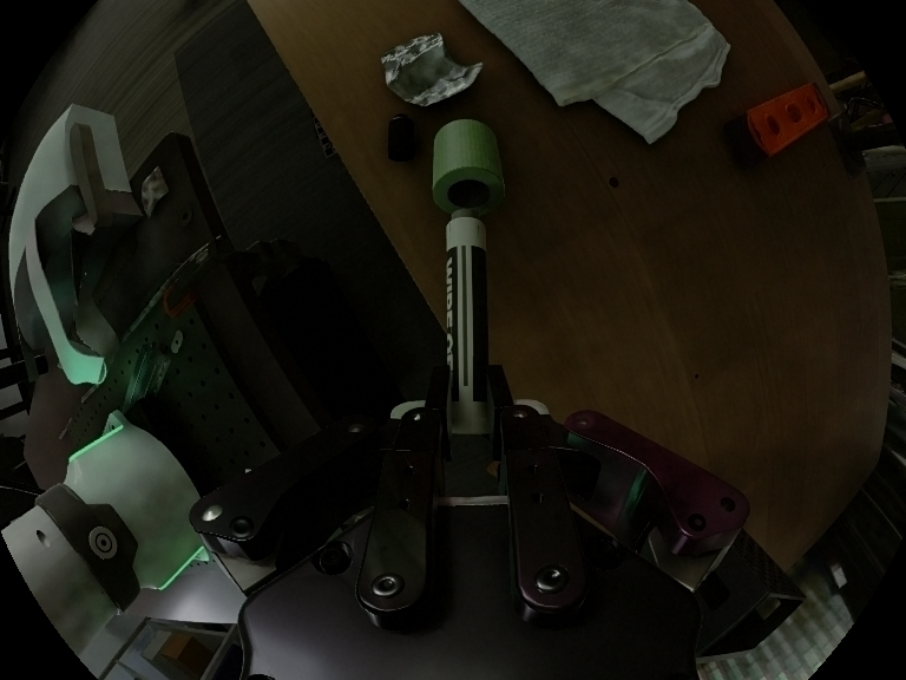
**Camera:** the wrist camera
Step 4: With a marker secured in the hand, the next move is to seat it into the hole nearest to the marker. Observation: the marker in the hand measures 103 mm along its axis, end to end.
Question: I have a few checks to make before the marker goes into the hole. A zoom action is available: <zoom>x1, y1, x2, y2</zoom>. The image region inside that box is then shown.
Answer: <zoom>320, 100, 550, 330</zoom>
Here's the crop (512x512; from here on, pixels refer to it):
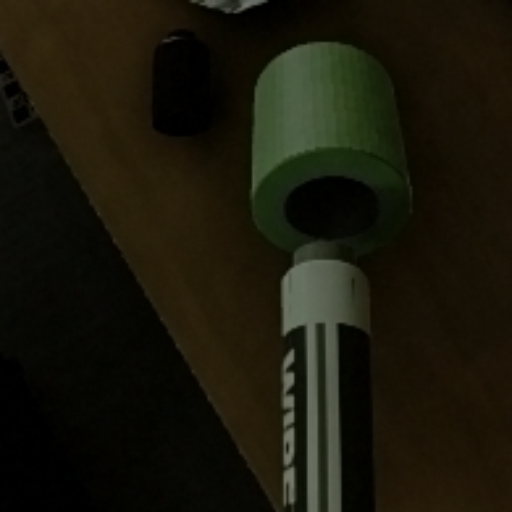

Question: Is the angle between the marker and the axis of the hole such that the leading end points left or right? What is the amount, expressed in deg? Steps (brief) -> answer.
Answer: Leading end at (324, 239)
50 mm back along its center line: (328, 466)
If it were straight, that would be at (334, 445)
The difference has a component of 7.8 px left
At about 5.4 px/mm, that's 7.8 / 5.4 = 1.4 mm
Its rear end leans asin(1.4 / 50) = 2° that way, so its leading end points right
Answer: Right, 2°

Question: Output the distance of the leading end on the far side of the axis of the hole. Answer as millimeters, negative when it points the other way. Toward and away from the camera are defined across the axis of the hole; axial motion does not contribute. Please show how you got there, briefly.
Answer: Leading end at (324, 239), hole at (332, 208)
Gap along the axis ≈ 5.6 mm
Pushed straight in, it lands at (323, 220)
Its miss has a component of 11.5 px farther from the camera
Scale that way ≈ 3.21 px/mm
Offset = 11.5 / 3.21 = 3.6 mm
Answer: 3.6

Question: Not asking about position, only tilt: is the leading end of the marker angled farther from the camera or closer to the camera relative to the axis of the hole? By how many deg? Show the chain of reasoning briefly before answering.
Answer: If it were straight, the marker would be seen about 47° from end-on
It's seen about 59° from end-on
Its rear end leans 59 - 47 = 12° farther from the camera, so its leading end points closer to the camera
Answer: Closer, 12°

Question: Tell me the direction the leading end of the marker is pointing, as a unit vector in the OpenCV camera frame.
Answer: [0.00, -0.99, 0.15]

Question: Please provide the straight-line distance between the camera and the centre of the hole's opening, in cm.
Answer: 16.5 cm
